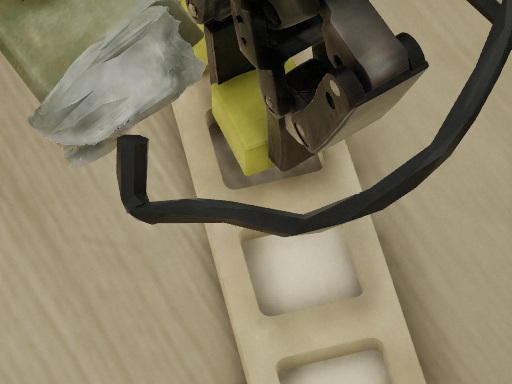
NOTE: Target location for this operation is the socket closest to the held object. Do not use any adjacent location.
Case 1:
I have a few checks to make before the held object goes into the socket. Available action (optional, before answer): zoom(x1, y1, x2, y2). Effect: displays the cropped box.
zoom(120, 10, 350, 240)
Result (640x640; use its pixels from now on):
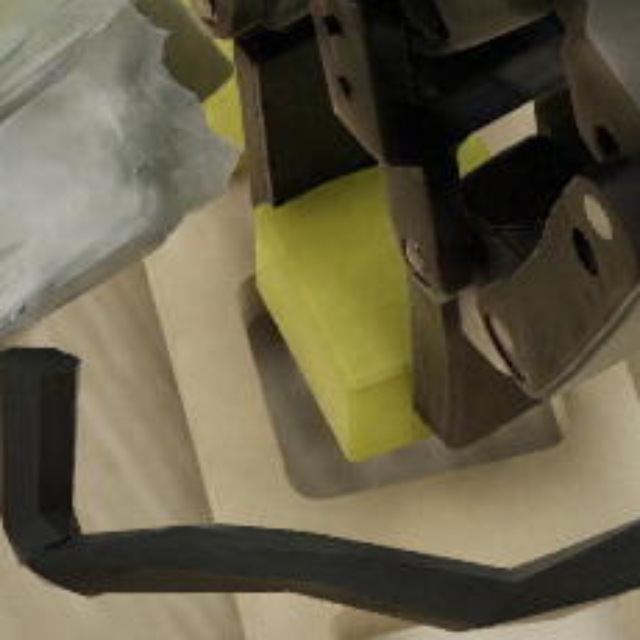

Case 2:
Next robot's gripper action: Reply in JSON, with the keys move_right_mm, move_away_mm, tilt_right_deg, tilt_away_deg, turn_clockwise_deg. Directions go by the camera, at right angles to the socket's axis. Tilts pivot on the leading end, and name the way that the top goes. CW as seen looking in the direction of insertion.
{"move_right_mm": -1.6, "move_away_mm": -0.9, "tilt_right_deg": -2, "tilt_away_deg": -3, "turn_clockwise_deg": 10}

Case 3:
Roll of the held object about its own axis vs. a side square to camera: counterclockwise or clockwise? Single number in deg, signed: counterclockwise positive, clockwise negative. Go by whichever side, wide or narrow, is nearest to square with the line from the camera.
24

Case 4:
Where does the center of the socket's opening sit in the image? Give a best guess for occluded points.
(402, 358)

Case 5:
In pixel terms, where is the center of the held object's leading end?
(414, 337)

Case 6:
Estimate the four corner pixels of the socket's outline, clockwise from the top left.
(230, 277), (505, 216), (578, 442), (294, 506)

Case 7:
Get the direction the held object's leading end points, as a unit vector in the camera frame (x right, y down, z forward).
[0.00, 0.57, 0.82]

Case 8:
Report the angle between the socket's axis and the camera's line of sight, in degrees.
34°

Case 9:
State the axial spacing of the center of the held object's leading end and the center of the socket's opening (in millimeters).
3.2 mm

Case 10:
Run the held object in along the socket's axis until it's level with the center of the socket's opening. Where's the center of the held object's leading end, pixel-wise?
(414, 351)
